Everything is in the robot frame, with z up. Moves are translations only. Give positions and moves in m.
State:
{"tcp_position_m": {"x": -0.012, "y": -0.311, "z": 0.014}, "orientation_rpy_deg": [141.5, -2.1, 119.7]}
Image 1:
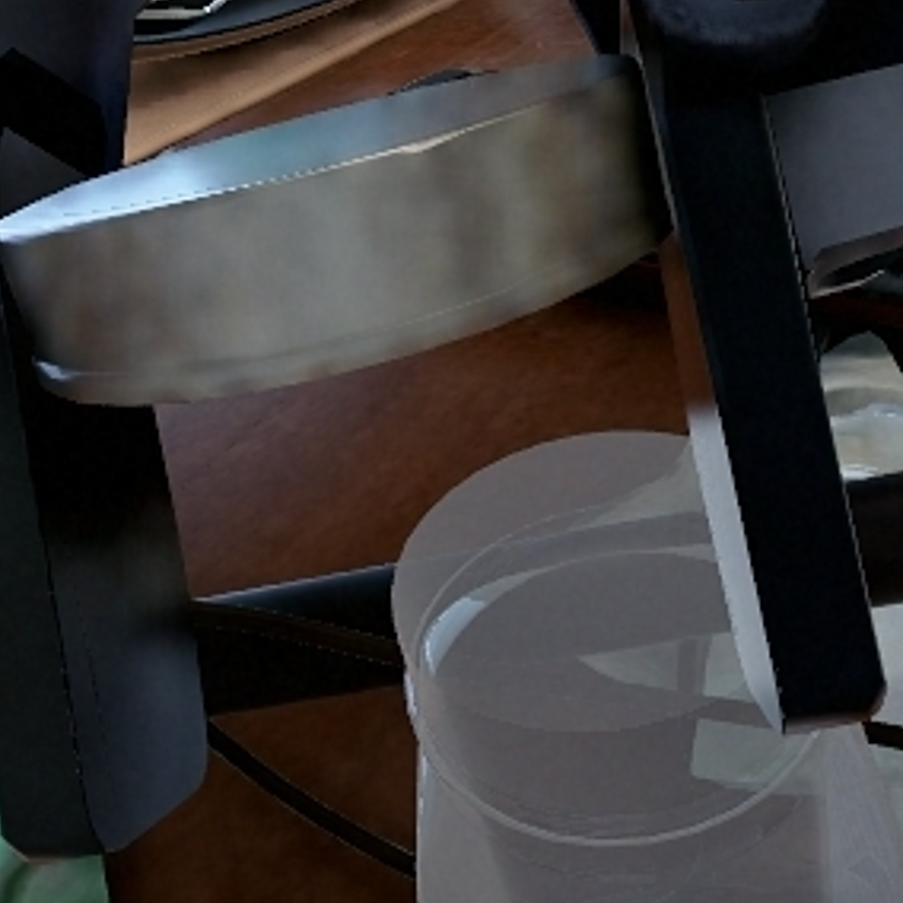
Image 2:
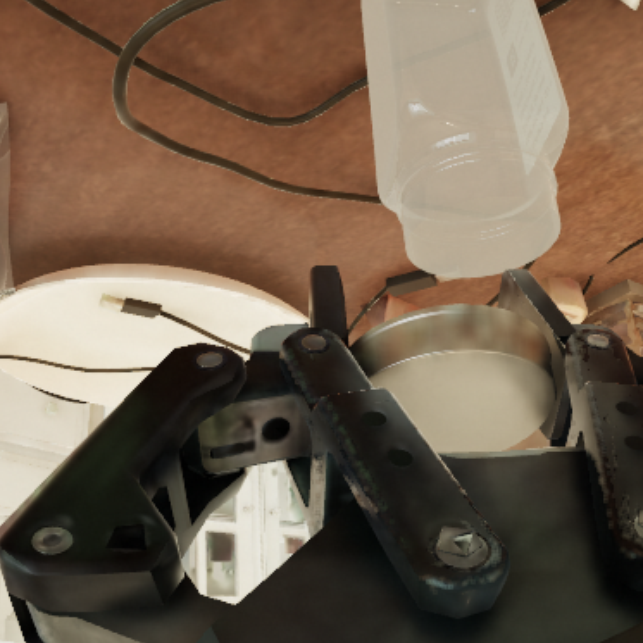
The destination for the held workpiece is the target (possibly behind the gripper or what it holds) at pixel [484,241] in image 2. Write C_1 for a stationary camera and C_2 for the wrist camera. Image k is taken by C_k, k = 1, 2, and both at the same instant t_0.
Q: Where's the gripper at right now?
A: {"x": -0.012, "y": -0.311, "z": 0.014}

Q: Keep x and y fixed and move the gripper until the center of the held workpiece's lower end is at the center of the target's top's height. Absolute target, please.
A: {"x": -0.012, "y": -0.311, "z": -0.017}

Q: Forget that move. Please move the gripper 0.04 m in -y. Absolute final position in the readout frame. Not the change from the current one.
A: {"x": -0.012, "y": -0.351, "z": 0.014}
